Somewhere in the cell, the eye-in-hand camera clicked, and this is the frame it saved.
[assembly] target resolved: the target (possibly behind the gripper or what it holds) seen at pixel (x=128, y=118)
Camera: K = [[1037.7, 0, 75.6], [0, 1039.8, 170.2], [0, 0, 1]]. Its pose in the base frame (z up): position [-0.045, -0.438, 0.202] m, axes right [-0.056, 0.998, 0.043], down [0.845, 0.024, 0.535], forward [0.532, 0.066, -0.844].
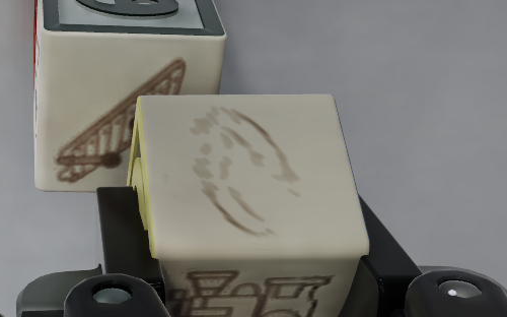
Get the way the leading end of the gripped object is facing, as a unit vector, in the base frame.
[-0.35, -0.02, -0.94]
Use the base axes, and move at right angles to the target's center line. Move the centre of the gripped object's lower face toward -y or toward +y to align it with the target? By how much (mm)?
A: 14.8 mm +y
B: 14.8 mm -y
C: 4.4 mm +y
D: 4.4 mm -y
B
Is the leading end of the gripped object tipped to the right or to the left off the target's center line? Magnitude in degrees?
5° right
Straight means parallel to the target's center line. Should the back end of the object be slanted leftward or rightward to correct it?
It should be slanted rightward.
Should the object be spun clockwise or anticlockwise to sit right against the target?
clockwise
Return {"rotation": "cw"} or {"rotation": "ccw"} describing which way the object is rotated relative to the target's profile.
{"rotation": "ccw"}
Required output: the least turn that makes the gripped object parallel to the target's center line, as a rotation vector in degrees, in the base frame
[1, -21, 0]
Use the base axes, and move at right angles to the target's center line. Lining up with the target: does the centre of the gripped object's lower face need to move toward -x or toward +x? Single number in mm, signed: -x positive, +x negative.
+1.0
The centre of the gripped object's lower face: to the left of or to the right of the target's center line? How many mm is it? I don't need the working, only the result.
13.8 mm right
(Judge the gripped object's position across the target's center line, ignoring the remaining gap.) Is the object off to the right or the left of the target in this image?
The right
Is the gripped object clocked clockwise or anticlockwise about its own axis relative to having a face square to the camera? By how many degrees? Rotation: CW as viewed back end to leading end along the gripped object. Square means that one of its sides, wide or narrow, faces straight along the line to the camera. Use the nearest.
14° clockwise
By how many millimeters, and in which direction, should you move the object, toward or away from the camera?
5.5 mm toward the camera
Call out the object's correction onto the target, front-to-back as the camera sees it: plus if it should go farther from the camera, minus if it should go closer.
-5.5 mm
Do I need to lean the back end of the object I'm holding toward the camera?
Yes.
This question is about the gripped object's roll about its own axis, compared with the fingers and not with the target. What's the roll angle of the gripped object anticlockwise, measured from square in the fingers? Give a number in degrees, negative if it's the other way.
-1
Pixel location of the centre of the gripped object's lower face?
(222, 147)
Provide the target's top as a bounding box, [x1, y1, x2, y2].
[34, 30, 229, 197]
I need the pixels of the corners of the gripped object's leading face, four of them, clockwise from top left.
(137, 90), (333, 88), (295, 196), (124, 198)
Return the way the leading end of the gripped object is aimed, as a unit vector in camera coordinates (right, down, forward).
[-0.04, -0.80, 0.60]
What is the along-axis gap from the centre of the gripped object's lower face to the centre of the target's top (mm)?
7.0
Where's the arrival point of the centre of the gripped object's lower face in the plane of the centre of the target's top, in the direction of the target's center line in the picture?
(215, 125)
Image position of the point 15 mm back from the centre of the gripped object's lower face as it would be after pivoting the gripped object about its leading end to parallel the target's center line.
(238, 198)
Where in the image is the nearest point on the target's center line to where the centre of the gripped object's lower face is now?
(131, 139)
